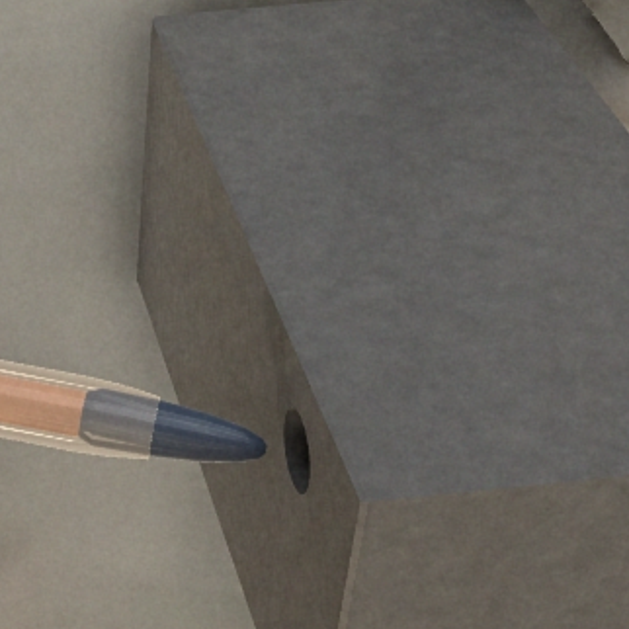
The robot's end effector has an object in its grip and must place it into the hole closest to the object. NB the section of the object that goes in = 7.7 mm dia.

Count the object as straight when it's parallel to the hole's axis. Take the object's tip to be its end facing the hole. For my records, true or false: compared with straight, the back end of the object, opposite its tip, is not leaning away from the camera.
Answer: False
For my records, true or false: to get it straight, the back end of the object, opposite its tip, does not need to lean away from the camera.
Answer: True
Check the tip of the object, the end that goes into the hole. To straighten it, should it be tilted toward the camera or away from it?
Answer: Away from it
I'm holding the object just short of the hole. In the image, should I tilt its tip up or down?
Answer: Up
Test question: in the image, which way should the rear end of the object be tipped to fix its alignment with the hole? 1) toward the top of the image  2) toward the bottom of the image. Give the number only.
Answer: 2
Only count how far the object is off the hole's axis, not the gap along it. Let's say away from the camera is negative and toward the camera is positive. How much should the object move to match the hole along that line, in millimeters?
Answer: +3 mm
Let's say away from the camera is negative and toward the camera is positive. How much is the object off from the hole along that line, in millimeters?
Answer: -3 mm
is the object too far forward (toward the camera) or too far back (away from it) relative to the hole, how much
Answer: too far back, 3 mm
